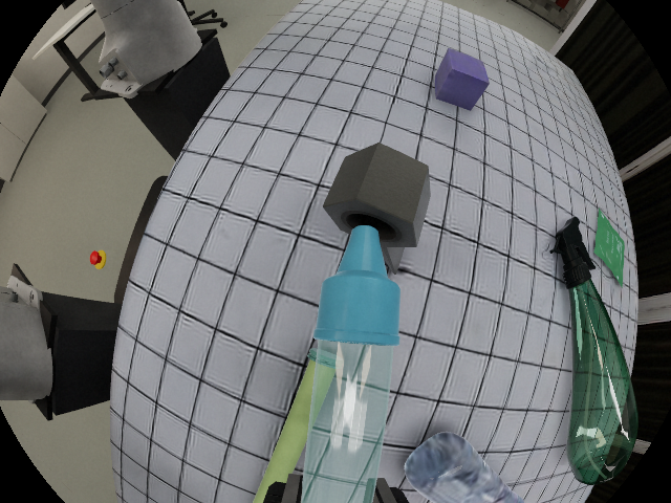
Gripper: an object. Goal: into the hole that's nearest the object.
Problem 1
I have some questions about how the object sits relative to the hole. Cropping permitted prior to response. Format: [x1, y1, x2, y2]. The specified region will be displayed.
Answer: [170, 80, 520, 430]
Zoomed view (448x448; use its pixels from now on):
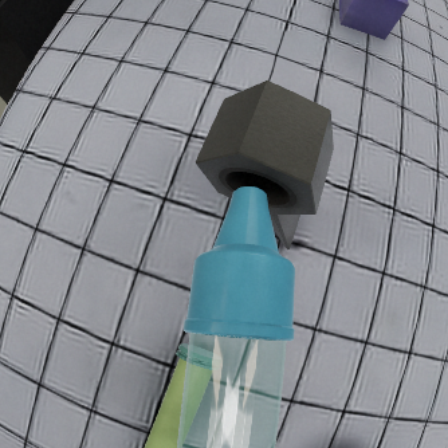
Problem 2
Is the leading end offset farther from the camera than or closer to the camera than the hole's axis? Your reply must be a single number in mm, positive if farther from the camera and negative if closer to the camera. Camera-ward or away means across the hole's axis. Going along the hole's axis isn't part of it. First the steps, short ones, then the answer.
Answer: Leading end at (249, 192), hole at (257, 189)
Gap along the axis ≈ 9.0 mm
Pushed straight in, it lands at (258, 170)
Its miss has a component of 18.2 px closer to the camera
Scale that way ≈ 1.04 px/mm
Offset = 18.2 / 1.04 = 17.5 mm
Final answer: -17.5
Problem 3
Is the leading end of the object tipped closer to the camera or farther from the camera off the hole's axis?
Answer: farther
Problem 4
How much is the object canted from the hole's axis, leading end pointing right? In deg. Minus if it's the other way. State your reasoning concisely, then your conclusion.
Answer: Leading end at (249, 192)
50 mm back along its center line: (237, 344)
If it were straight, that would be at (195, 333)
The difference has a component of 41.7 px right
At about 3.25 px/mm, that's 41.7 / 3.25 = 12.8 mm
Its tail end leans asin(12.8 / 50) = 15° that way, so its leading end points left
Final answer: -15
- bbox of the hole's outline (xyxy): [225, 171, 289, 205]
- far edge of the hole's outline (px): (253, 200)
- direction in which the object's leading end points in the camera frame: [0.11, -0.93, 0.36]
